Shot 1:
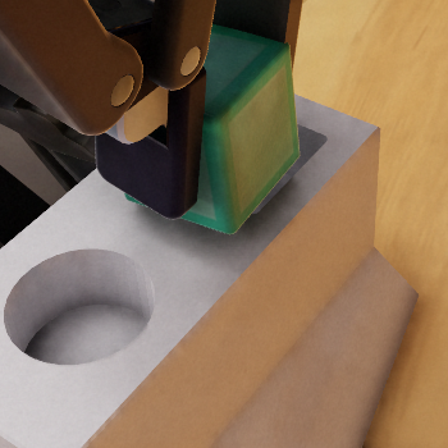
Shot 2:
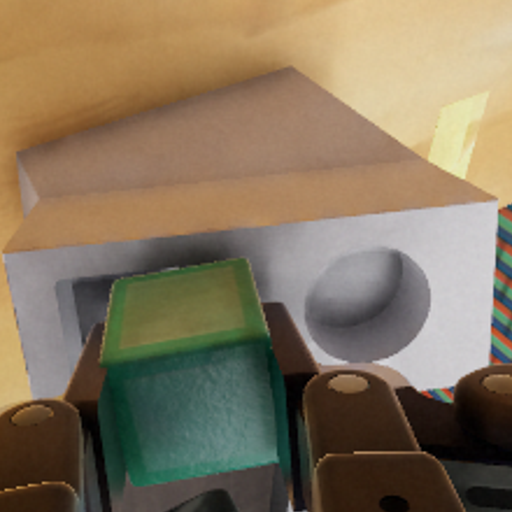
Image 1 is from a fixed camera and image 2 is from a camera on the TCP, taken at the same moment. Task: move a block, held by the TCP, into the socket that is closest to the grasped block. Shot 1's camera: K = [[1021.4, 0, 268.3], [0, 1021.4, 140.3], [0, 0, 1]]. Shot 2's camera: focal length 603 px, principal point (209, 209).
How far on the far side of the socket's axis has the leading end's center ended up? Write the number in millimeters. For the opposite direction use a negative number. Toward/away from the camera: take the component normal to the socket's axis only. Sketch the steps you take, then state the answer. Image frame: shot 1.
Shot 1: leading end at (214, 178), socket at (239, 151)
Shot 2: leading end at (190, 322), socket at (132, 333)
Let g be the gap along the axis, d the offset away from shot 1's camera, and s the offset to the right in shot 1
s ≈ -6.0 mm
In shot 1 it looks -5.3 mm out along the axis: 0.76 g + 0.66 d + 0.01 s = -5.3
In shot 2 it looks 12.0 mm across the axis (right is positive): -0.62 d - 0.78 s = 12.0
Solving: g = 3.4 mm, d = -11.8 mm
So: -11.8
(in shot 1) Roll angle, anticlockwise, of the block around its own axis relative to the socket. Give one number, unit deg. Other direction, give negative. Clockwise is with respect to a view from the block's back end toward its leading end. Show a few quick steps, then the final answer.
Across its leading end, its midline runs from (161, 161) to (269, 195)
Matched to the socket, that would run from (164, 159) to (267, 198)
So it's rolled about 4° anticlockwise
So: 4
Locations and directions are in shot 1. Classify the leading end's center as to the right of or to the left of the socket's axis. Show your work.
Leading end at (214, 178), socket at (239, 151)
Gap along the axis ≈ 3.3 mm
Pushed straight in, it lands at (215, 189)
Its miss has a component of 27.3 px to the left
Scale that way ≈ 4.59 px/mm
Offset = 27.3 / 4.59 = 5.9 mm
So: Left
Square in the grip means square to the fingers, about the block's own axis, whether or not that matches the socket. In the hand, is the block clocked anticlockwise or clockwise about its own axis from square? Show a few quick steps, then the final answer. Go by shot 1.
Across its leading end, its midline runs from (161, 161) to (269, 195)
Square in the fingers, that would run from (164, 158) to (266, 198)
So it's rolled about 5° anticlockwise
So: Anticlockwise
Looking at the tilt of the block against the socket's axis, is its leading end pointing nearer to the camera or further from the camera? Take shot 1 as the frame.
Nearer
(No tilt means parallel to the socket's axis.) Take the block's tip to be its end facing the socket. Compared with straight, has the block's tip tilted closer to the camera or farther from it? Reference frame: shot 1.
Closer to the camera.
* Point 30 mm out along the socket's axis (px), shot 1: (233, 40)
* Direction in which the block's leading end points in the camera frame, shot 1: [0.09, 0.79, 0.60]
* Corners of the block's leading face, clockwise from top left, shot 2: (110, 278), (247, 254), (264, 363), (137, 385)
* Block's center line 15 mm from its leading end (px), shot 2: (193, 365)
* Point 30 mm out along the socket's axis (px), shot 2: (123, 418)
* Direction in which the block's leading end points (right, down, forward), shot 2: [-0.07, -0.37, 0.93]
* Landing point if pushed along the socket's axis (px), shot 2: (190, 315)
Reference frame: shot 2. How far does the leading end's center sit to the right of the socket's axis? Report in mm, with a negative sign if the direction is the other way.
12.5
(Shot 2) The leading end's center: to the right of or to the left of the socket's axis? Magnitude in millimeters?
12.5 mm right
